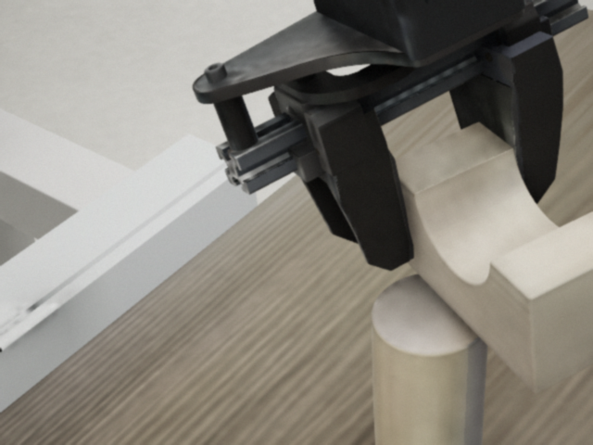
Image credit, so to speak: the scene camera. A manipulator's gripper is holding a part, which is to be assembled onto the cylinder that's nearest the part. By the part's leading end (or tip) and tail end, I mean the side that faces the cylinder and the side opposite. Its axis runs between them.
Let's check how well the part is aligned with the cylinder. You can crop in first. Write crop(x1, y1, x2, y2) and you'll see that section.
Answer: crop(253, 90, 593, 430)
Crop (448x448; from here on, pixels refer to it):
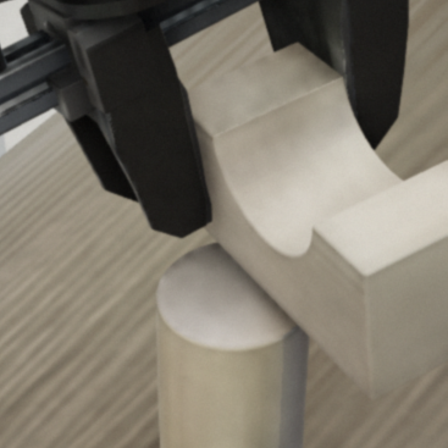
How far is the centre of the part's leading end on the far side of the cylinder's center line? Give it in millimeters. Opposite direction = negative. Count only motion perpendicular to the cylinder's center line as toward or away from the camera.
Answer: 3
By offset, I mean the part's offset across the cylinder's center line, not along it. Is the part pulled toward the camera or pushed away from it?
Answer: pushed
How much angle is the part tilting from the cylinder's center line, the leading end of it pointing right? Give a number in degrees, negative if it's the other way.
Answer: 5
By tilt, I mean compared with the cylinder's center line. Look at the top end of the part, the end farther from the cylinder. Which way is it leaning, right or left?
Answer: Left
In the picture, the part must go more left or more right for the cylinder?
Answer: More left
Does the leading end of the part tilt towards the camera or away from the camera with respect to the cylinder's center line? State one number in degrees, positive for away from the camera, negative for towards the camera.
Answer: 1
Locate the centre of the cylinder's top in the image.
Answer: [233, 290]
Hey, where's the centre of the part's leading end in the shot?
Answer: [337, 267]
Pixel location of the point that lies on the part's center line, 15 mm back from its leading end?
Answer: [332, 206]
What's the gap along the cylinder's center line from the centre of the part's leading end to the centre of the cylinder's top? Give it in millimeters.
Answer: 4 mm
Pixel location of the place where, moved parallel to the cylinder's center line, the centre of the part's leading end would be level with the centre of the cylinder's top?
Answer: [336, 282]
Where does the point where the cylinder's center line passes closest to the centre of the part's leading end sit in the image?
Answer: [233, 275]
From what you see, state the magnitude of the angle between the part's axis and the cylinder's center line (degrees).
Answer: 6
